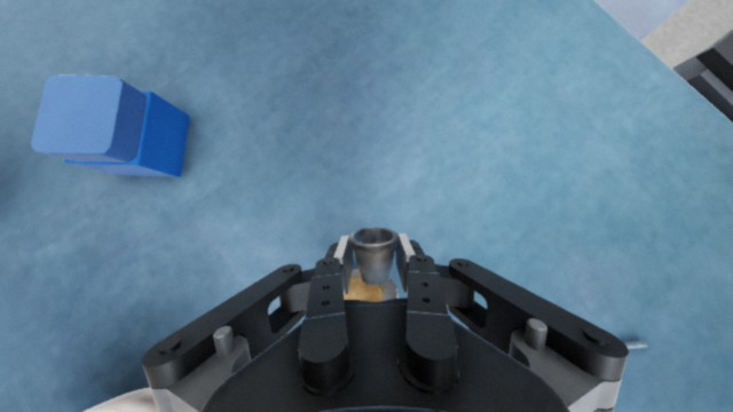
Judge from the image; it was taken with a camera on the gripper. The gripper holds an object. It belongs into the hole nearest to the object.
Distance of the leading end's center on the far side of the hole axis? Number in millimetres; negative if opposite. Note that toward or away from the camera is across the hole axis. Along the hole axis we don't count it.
10.4
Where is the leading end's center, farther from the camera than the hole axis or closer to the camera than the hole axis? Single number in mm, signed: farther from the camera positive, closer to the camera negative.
10.4
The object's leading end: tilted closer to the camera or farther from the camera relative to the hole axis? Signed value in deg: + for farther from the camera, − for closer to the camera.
-8
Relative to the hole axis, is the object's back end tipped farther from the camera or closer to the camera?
farther
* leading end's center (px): (375,277)
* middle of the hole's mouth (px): (359,292)
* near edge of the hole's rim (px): (359,310)
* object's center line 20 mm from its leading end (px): (374,251)
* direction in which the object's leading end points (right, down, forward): [0.05, 0.96, 0.27]
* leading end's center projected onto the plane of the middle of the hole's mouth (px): (375,280)
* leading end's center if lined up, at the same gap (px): (359,289)
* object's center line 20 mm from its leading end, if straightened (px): (373,253)
